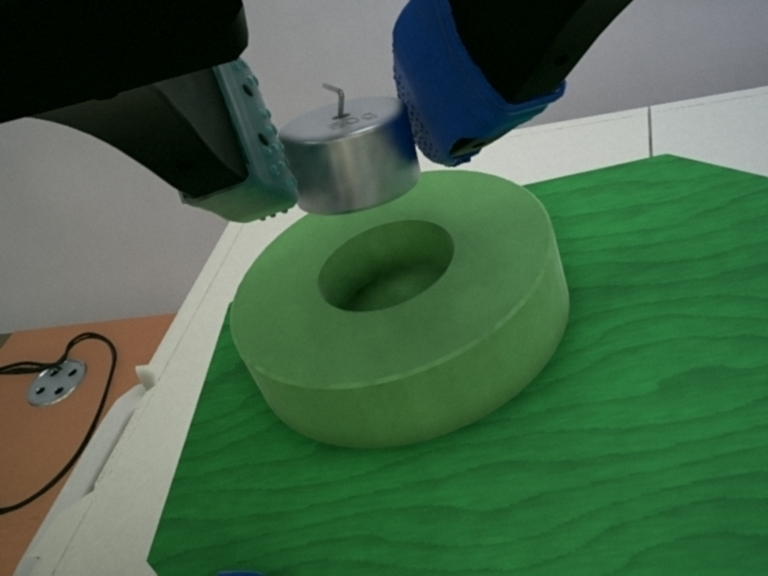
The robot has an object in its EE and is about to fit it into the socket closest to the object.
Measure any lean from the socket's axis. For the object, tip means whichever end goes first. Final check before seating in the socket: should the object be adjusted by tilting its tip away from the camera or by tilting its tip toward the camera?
It should be adjusted by tilting its tip 10° away from the camera.
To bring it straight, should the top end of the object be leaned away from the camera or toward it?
Lean it 10 degrees toward the camera.
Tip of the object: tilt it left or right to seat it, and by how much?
Right by 7°
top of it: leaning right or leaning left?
right
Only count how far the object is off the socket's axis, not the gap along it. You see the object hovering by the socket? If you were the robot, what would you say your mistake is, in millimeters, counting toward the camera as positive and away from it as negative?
-1 mm
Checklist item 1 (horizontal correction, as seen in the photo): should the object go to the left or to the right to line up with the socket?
Left
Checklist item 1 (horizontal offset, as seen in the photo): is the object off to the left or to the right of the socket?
Right
